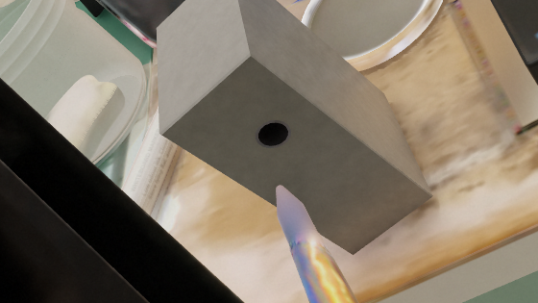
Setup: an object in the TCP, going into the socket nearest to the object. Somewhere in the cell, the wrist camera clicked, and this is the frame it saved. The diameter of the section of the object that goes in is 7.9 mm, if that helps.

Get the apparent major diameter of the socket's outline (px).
30 px
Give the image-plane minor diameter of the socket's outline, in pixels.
22 px
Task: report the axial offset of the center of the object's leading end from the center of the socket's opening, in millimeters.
28.0 mm
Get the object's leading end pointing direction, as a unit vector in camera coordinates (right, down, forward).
[-0.28, -0.37, 0.89]
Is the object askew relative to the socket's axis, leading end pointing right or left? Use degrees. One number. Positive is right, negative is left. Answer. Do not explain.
-7
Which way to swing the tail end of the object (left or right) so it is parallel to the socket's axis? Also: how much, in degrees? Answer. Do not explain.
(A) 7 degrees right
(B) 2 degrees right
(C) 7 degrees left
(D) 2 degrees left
C
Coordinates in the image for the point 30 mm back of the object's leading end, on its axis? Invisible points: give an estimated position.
[317, 268]
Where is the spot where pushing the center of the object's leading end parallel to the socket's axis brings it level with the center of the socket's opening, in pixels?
[263, 115]
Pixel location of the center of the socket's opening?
[273, 134]
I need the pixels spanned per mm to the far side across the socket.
2.7
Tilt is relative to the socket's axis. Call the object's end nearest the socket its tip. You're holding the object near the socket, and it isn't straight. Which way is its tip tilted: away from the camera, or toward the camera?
away
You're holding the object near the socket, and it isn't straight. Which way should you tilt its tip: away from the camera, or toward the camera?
toward
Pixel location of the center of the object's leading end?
[279, 188]
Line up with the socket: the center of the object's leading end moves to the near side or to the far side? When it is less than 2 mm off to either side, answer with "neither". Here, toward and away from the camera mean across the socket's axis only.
far side
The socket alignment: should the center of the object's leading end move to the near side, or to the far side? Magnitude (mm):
far side, 7.5 mm
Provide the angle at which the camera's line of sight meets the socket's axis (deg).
42 degrees
